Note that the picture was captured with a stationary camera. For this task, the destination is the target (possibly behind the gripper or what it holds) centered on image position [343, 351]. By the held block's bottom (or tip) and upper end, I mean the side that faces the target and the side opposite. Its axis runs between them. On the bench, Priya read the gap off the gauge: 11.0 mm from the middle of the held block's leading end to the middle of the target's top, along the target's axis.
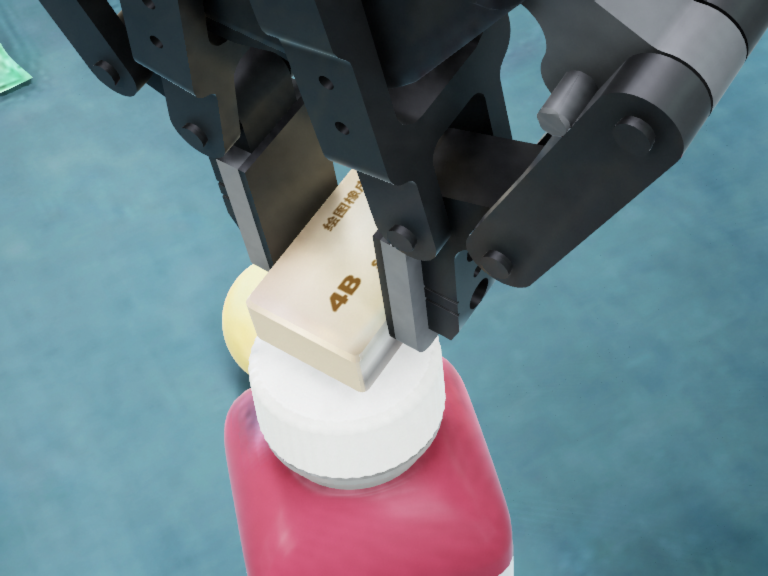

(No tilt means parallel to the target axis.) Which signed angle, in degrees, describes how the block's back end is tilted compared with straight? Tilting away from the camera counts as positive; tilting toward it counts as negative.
-11°
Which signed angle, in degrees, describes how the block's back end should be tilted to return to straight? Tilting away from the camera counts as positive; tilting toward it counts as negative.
+11°
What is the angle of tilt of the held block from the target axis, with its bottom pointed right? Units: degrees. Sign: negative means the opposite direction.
2
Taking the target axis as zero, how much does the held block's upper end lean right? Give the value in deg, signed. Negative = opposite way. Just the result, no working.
-2
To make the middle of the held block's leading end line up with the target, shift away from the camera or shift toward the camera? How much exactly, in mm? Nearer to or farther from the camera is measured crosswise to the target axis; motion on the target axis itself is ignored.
toward, 7.5 mm
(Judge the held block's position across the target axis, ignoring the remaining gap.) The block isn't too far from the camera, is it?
Yes, it is.
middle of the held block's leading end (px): (369, 283)
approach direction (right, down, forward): [0.07, 0.69, 0.72]
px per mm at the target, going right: 4.9
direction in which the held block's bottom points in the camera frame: [0.09, 0.53, 0.84]
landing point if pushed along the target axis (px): (374, 320)
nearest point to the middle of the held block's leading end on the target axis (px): (338, 315)
